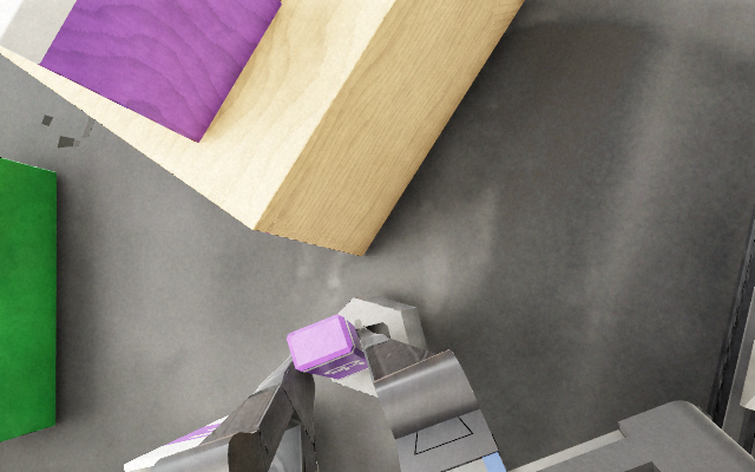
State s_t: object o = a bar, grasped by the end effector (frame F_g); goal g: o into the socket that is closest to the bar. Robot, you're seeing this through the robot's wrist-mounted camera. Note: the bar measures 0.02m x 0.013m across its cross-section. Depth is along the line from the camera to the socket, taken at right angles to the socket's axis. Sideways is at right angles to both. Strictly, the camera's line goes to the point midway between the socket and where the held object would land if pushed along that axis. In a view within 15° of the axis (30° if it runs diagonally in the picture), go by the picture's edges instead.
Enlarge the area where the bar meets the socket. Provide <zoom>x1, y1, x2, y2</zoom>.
<zoom>250, 260, 440, 450</zoom>
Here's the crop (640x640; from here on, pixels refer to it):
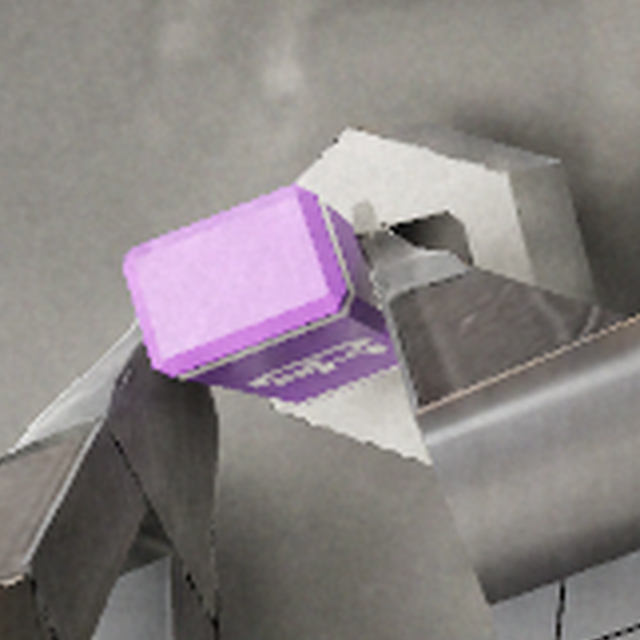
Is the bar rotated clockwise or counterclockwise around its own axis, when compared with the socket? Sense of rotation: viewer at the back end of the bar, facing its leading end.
counterclockwise
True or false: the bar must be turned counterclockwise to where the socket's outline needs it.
False
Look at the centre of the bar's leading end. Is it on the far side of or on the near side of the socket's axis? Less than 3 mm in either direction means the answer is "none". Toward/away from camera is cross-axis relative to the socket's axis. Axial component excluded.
far side
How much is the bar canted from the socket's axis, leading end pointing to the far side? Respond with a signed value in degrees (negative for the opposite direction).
10
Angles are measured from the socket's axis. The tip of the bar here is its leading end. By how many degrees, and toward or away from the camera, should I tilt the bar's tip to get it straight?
10 degrees, toward the camera.
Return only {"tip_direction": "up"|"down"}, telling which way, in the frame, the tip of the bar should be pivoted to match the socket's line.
{"tip_direction": "up"}
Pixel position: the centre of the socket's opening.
[389, 293]
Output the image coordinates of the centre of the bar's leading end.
[352, 335]
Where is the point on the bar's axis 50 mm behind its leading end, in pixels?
[264, 293]
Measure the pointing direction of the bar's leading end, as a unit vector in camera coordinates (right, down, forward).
[0.14, 0.32, 0.94]
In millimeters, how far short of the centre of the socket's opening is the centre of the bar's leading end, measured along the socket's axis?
4.6 mm
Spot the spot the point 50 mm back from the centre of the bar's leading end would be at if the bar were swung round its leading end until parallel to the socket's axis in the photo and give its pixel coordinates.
[215, 401]
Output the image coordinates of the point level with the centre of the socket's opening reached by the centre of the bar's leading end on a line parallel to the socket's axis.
[361, 330]
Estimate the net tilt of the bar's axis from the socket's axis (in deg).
14°
